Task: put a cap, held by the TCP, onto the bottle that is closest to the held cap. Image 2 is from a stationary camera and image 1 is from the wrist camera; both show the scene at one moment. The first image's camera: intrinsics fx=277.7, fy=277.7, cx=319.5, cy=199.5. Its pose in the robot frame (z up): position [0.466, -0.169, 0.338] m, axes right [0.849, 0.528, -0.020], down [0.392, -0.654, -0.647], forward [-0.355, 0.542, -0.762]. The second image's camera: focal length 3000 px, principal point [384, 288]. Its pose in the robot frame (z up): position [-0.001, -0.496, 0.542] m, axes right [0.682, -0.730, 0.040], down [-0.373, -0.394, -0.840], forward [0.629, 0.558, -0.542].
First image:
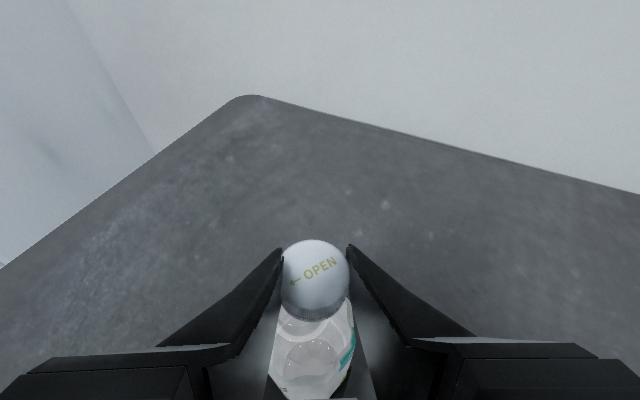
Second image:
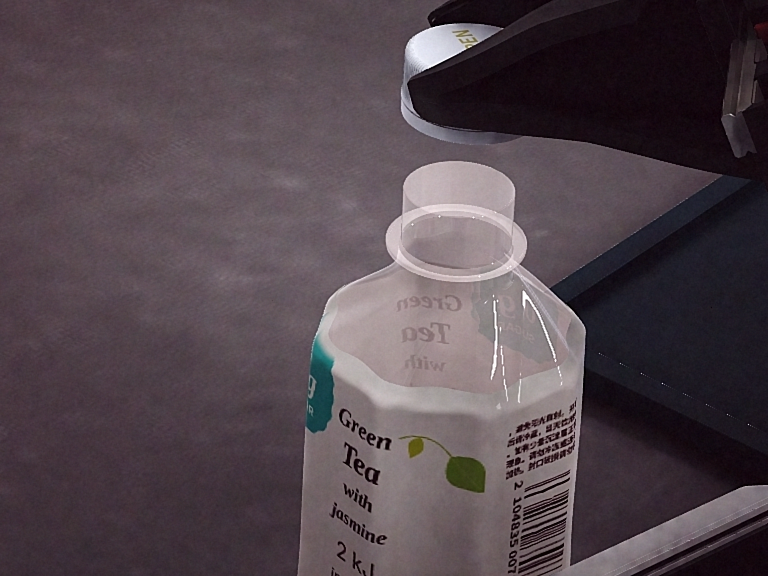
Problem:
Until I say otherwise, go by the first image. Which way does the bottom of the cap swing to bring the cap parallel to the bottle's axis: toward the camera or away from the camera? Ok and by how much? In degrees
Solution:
toward, 1.2°
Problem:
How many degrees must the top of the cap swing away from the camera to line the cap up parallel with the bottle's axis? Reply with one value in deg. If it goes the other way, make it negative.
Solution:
+1.2
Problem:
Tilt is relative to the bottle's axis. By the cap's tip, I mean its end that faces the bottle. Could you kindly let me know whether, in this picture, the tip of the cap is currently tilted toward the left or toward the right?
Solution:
The tip is tilted toward the left.
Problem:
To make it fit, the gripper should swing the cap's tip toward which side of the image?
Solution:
Right
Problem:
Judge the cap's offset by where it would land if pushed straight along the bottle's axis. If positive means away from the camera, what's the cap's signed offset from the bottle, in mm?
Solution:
-2 mm
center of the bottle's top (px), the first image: [298, 298]
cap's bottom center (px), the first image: [312, 286]
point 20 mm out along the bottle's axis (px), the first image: [294, 281]
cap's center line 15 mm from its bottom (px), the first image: [312, 271]
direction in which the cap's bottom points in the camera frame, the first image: [-0.03, 0.64, 0.77]
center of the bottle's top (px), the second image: [459, 188]
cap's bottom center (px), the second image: [469, 113]
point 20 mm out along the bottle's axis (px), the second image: [464, 108]
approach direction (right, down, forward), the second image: [-0.04, 0.84, 0.54]
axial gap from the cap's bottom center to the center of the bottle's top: 15 mm
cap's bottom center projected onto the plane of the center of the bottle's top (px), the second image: [466, 172]
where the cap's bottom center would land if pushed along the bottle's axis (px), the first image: [313, 299]
